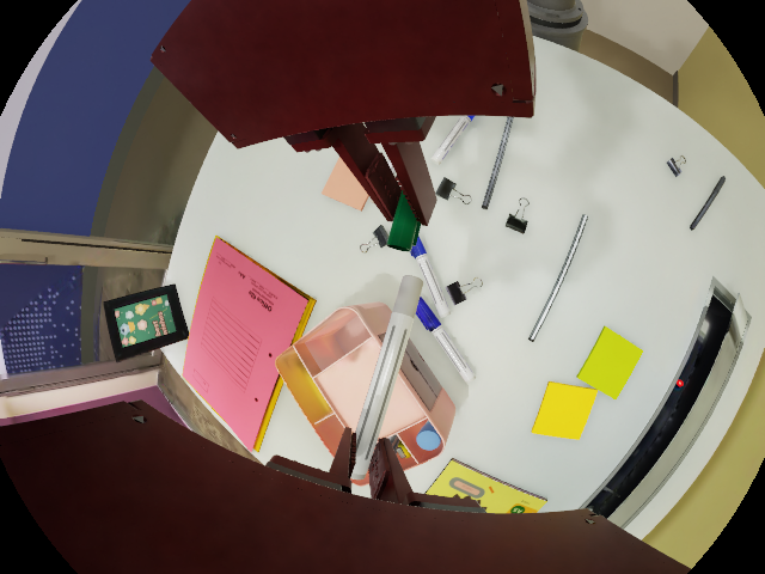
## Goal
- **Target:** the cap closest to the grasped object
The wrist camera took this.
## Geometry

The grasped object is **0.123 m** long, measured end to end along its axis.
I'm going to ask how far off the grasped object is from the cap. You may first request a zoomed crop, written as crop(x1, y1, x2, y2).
crop(340, 210, 480, 350)
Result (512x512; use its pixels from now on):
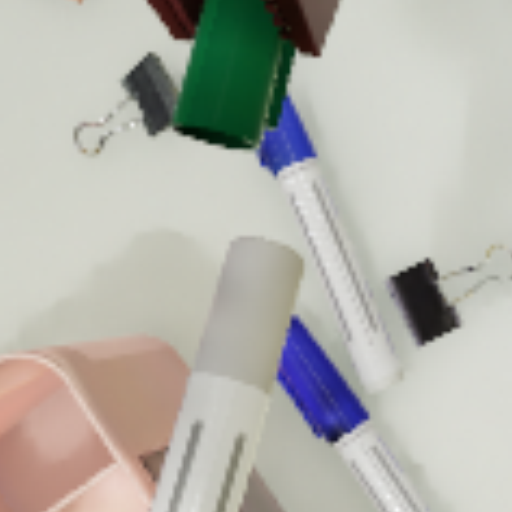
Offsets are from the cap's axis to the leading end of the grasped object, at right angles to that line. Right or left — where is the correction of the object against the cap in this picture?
Left
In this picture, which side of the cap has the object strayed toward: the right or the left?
It has strayed toward the right.
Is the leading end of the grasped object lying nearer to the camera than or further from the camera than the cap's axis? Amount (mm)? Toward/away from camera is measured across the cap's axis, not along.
Can't tell exactly from this view: somewhere between 8.0 mm nearer and 11.0 mm further. A closer look or another angle would help.
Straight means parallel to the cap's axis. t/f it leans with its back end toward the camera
true
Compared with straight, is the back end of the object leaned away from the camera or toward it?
Toward the camera
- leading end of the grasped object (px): [268, 251]
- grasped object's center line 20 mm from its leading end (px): [236, 364]
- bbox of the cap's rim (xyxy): [175, 126, 255, 150]
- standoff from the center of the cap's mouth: 17.3 mm
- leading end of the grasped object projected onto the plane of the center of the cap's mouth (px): [291, 151]
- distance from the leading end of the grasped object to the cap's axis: 14.5 mm
